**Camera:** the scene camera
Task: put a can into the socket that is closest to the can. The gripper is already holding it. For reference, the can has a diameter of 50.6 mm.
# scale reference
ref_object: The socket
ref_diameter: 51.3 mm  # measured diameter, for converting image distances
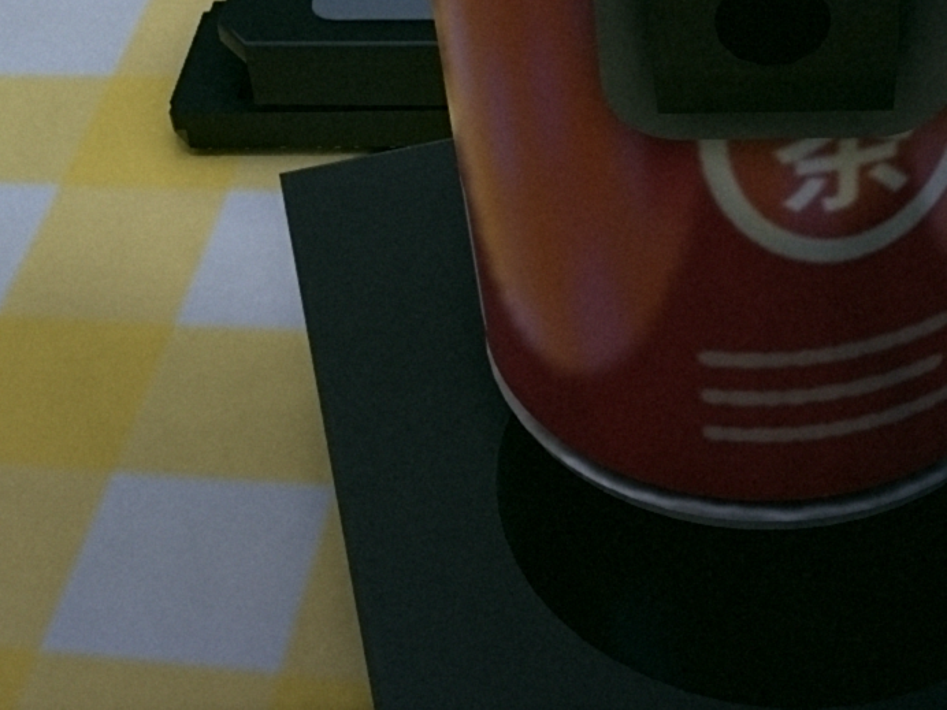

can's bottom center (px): [756, 323]
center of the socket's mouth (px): [775, 469]
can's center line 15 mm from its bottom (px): [752, 205]
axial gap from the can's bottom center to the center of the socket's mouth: 7.8 mm
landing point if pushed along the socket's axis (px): [757, 380]
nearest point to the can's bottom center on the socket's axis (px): [774, 412]

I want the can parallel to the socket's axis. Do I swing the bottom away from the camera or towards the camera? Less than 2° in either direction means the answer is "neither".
neither

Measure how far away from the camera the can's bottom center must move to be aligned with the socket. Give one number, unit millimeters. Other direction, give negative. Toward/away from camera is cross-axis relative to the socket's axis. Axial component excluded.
-11.2
